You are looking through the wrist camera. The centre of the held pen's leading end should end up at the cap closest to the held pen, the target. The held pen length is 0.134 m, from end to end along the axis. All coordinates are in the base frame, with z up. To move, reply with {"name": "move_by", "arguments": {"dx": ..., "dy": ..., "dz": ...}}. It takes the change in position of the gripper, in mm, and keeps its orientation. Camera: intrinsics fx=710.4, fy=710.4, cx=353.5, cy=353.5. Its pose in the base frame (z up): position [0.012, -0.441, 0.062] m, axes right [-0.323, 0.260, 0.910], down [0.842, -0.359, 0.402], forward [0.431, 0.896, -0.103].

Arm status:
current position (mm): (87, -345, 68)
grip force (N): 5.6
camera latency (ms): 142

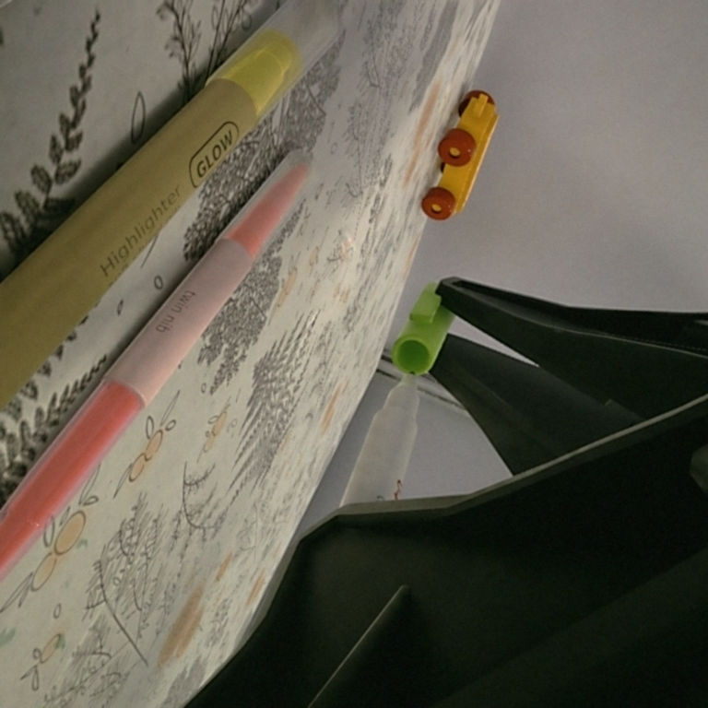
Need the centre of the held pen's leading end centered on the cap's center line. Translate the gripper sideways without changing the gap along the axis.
{"name": "move_by", "arguments": {"dx": -3, "dy": 0, "dz": -2}}
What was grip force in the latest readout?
5.6 N
